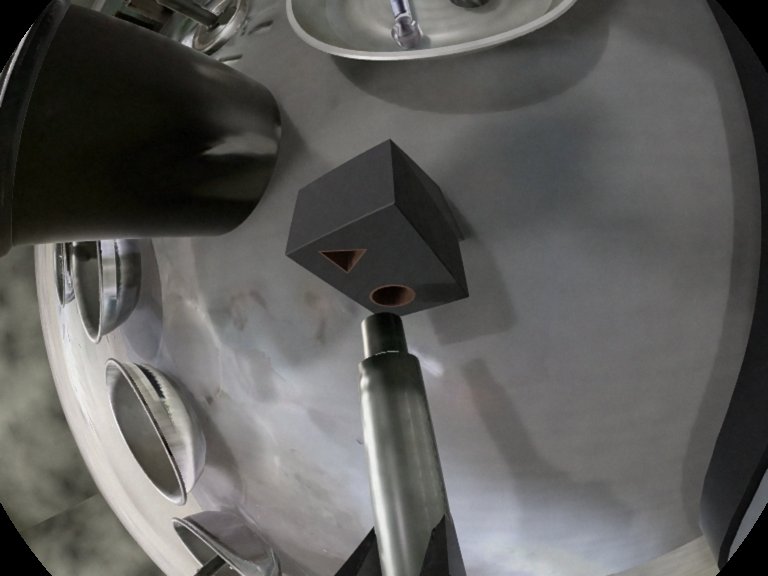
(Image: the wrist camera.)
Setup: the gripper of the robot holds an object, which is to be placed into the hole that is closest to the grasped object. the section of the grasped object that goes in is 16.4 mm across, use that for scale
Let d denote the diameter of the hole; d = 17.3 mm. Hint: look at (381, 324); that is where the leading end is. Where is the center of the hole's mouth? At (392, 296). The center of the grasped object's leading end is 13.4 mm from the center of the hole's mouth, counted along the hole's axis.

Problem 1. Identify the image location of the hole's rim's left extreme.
(371, 297)
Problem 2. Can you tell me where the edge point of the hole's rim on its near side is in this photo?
(392, 285)
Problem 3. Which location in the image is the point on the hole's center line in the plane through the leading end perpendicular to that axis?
(393, 325)
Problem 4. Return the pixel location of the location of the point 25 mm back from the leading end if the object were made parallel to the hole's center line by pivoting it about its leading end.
(383, 386)
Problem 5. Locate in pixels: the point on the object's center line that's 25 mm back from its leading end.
(390, 382)
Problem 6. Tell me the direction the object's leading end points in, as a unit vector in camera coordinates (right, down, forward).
[-0.13, -0.74, 0.66]
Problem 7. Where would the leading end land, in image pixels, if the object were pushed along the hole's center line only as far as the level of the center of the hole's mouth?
(381, 295)
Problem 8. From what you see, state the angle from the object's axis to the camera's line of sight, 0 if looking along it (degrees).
55.7
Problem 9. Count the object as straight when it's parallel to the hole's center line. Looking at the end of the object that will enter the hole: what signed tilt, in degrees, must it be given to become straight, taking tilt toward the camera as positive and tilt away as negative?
11.3°
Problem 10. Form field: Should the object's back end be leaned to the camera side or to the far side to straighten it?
The back end should be leaned 11.3° to the far side.
